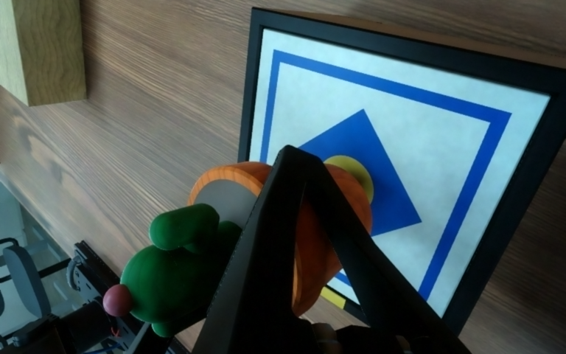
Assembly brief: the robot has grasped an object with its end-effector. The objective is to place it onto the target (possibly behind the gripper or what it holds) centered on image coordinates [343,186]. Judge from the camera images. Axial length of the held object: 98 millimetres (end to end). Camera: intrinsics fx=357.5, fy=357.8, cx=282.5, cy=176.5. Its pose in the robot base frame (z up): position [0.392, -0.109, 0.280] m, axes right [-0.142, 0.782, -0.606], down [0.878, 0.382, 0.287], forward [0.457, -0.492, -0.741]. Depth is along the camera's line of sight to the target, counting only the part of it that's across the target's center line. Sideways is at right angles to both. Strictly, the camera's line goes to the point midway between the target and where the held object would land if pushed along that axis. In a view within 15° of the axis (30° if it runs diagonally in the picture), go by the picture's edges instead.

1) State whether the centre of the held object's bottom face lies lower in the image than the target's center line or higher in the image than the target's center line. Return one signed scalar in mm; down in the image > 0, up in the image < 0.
5.7

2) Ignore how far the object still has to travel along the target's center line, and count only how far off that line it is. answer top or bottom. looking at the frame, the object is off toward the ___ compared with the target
bottom

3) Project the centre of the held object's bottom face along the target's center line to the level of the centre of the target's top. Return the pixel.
(343, 200)

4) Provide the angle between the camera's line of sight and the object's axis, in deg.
38°

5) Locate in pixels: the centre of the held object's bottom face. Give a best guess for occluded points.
(328, 211)

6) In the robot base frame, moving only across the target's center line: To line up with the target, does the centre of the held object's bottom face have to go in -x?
Yes

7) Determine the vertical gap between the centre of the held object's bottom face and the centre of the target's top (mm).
14.4 mm

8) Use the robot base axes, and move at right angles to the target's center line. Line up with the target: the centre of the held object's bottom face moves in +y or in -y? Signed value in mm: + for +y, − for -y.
-1.9

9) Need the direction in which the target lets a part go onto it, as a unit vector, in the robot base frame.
[0.00, 0.00, -1.00]

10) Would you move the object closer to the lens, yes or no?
Yes

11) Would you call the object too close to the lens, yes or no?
No

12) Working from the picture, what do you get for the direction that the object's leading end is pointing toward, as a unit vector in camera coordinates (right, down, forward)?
[0.67, -0.17, 0.73]

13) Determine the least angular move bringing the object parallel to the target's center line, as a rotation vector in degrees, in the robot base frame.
[-6, 5, 0]
